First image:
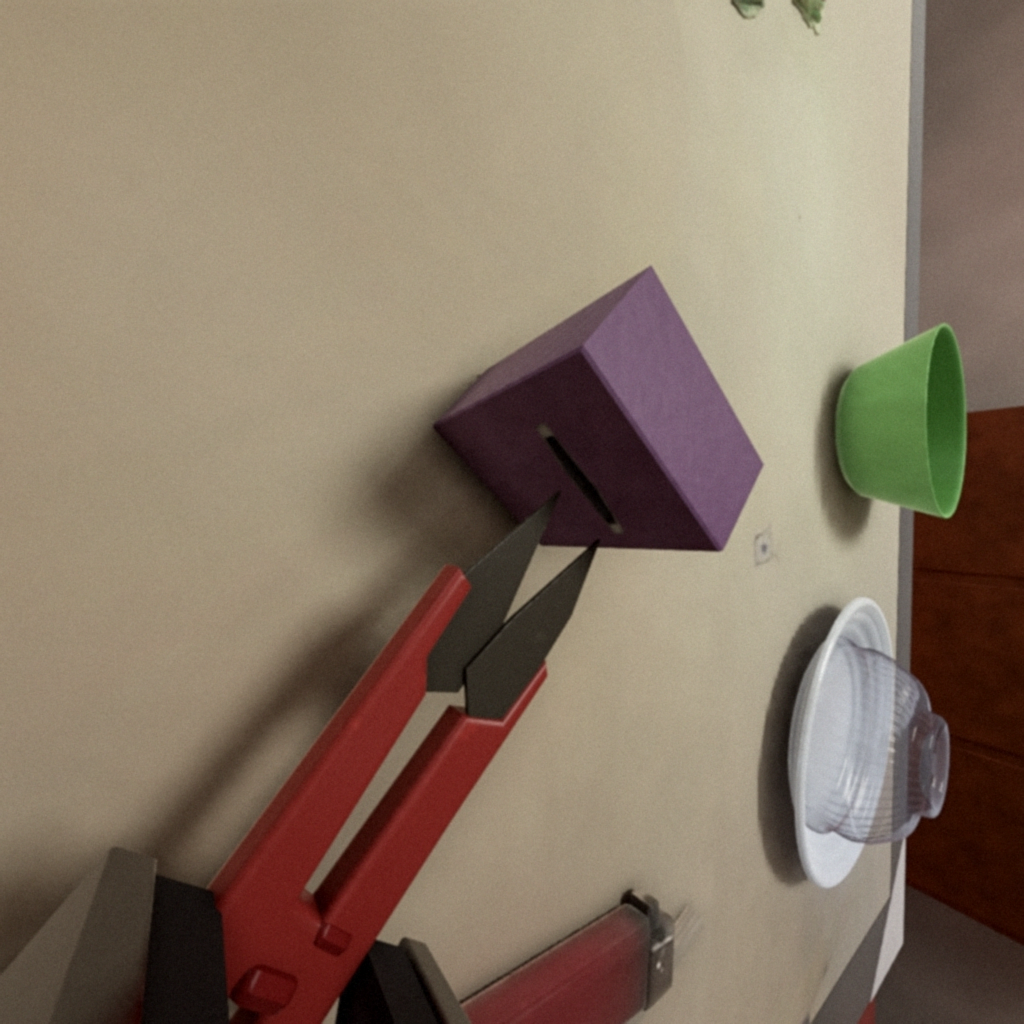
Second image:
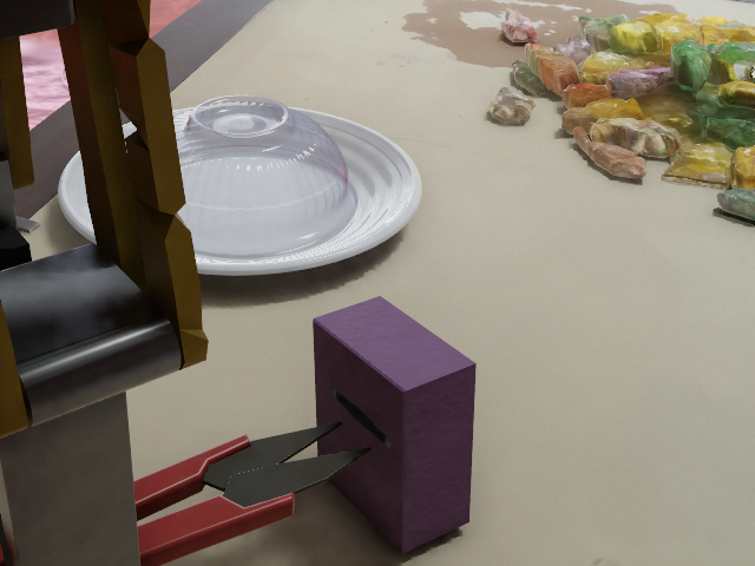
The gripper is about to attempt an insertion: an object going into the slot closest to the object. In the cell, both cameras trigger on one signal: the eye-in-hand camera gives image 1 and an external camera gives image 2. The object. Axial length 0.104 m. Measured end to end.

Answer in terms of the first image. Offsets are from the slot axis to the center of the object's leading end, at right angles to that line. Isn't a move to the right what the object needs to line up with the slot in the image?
No

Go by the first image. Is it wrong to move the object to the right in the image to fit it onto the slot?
Yes

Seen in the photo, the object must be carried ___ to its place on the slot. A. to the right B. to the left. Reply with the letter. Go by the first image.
B

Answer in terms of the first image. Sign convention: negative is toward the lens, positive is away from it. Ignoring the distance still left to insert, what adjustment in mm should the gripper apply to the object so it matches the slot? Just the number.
-3

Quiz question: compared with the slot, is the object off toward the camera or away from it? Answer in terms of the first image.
Away from it
